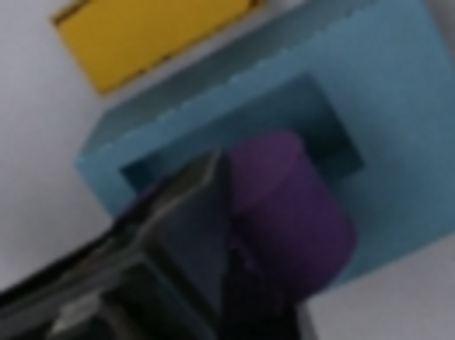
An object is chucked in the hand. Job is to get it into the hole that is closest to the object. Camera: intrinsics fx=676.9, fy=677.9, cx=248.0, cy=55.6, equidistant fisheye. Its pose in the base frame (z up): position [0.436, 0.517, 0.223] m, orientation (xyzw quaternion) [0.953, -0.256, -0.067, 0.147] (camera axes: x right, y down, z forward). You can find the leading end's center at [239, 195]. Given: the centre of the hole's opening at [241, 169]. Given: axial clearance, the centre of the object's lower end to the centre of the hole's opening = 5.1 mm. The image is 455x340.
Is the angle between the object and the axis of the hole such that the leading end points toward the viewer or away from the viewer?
Toward
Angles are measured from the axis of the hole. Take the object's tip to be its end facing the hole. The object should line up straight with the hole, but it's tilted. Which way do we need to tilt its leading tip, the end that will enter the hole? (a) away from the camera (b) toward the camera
a
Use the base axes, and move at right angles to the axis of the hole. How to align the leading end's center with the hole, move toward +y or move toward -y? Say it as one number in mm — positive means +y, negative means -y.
+5.3
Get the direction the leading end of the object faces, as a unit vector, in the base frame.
[0.13, 0.03, -0.99]
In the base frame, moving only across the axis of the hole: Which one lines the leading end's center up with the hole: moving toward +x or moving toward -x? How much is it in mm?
+x, 3.2 mm
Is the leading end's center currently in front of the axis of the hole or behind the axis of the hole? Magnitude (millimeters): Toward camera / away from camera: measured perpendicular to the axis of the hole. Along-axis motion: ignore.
Behind, 6.2 mm
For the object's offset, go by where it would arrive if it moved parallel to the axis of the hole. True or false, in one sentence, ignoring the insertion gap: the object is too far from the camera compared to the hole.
True, it is too far from the camera.
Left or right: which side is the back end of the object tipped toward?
Left
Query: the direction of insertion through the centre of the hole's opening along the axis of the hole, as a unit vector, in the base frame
[0.00, 0.00, -1.00]
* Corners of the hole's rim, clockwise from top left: [118, 169], [310, 68], [367, 166], [181, 254]
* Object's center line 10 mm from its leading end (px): [234, 215]
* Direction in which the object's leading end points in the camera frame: [0.15, -0.40, 0.90]
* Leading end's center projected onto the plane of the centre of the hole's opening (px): [240, 186]
